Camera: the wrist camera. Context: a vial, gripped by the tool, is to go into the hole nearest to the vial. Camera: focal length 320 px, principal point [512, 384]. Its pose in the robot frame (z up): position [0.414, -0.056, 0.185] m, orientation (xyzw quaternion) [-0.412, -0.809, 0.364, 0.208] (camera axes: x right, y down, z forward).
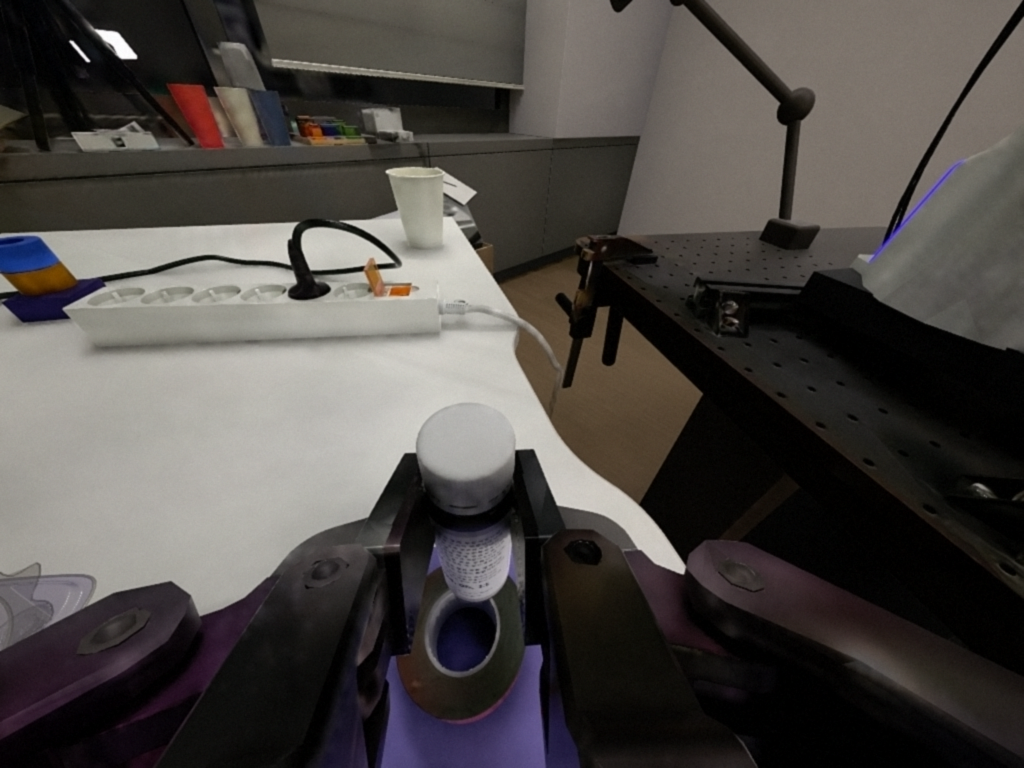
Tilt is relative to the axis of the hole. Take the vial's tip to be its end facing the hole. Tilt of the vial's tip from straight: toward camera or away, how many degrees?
Away, 2°
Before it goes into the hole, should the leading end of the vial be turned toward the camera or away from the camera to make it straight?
toward
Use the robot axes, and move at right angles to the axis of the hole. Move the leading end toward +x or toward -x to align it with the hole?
+x
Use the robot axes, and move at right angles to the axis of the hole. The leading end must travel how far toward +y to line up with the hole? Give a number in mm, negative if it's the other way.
2.6
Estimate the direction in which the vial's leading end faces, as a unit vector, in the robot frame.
[-0.02, -0.03, -1.00]
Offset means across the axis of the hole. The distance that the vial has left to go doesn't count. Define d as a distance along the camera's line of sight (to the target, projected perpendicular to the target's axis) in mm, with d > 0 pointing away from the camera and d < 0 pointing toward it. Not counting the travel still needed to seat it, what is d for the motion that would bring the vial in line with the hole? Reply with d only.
-10.6
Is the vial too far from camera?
Yes
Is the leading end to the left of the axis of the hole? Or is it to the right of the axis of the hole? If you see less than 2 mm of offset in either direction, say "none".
right
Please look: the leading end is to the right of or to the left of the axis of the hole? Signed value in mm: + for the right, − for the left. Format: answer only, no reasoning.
8.6
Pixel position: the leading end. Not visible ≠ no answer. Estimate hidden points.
[477, 567]
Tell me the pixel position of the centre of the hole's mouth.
[462, 626]
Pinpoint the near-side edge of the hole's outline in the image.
[468, 670]
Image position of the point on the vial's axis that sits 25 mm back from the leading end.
[474, 539]
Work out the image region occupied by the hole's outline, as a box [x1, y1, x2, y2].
[428, 588, 496, 671]
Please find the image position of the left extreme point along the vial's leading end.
[445, 575]
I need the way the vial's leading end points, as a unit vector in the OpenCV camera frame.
[-0.04, 0.74, 0.67]
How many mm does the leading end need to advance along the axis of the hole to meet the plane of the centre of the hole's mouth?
Hard to tell when looking along the axis: about 20 to 37 mm. A look from the side would help.
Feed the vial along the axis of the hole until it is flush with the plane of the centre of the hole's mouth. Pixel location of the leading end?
[479, 591]
